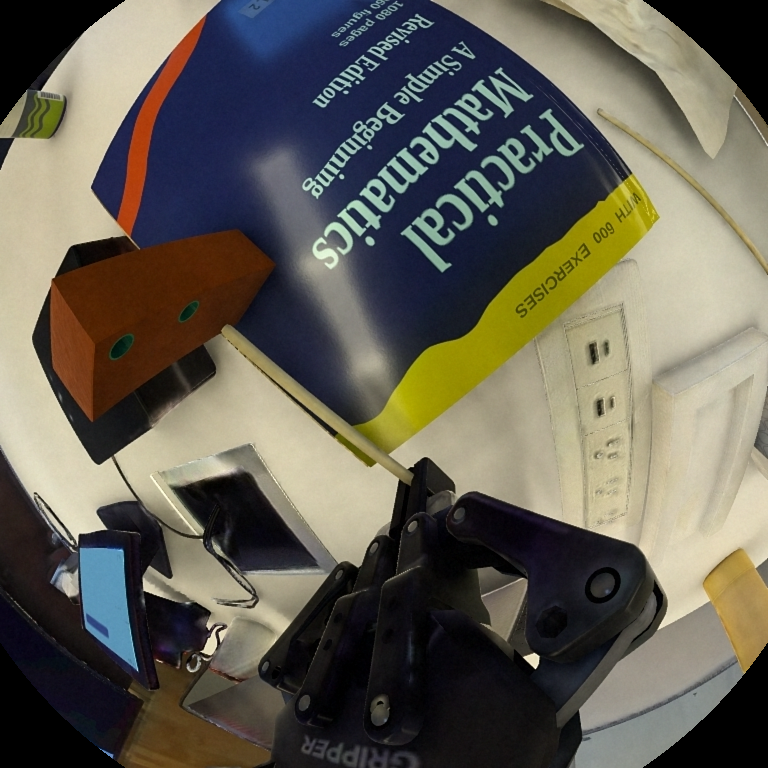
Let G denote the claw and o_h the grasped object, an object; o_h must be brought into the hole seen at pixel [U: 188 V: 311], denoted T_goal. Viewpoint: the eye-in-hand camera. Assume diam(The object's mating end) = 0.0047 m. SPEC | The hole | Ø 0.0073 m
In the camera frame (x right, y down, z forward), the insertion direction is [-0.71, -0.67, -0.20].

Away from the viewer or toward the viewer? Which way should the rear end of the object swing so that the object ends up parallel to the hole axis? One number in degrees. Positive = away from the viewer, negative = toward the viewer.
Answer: -3
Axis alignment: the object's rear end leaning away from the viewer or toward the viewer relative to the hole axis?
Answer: away
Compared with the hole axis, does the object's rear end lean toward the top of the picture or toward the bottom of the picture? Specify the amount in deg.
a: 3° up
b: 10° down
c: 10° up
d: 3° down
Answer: a
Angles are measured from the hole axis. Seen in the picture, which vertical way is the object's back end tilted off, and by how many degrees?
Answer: Up, 3°
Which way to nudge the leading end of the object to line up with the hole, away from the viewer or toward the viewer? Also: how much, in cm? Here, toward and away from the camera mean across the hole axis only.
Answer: 1.99 cm toward
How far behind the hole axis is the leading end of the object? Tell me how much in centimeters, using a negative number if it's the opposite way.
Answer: 1.99
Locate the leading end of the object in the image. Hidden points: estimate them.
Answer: [224, 327]
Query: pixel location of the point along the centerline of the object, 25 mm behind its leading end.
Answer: [276, 372]
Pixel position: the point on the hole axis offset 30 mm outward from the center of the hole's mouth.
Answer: [257, 379]
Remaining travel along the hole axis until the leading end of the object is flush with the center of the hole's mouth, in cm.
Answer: 0.62 cm
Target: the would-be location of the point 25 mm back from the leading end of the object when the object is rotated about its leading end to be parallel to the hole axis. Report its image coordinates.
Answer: [273, 375]
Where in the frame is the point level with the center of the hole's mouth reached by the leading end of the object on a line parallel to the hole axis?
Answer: [213, 316]
